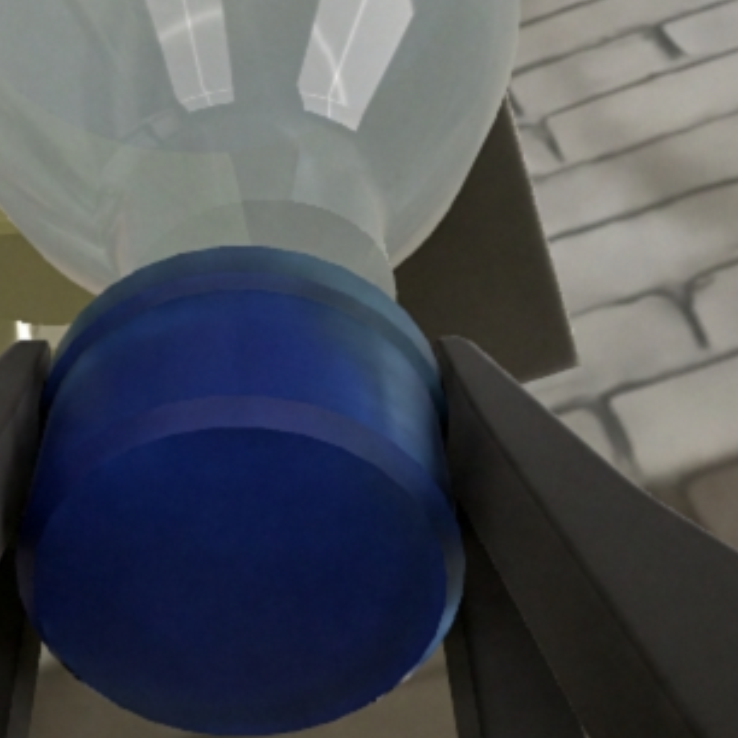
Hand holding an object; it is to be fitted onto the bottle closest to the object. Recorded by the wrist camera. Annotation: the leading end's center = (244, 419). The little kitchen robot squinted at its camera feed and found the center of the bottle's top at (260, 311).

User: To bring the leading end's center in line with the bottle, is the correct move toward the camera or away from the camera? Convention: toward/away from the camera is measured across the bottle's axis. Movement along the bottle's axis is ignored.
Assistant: Toward
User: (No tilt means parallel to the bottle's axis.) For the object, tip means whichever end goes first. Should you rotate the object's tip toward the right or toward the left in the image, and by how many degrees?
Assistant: Toward the left, 5°
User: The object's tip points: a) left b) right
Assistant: b
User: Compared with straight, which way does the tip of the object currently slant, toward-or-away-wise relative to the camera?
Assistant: Away from the camera
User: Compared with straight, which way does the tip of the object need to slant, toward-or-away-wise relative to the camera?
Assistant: Toward the camera
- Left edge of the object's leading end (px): (45, 434)
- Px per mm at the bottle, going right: 10.6
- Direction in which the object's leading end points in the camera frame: [0.01, -0.43, 0.90]
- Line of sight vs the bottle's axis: 41°
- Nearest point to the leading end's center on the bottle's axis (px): (271, 395)
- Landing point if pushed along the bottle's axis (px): (235, 335)
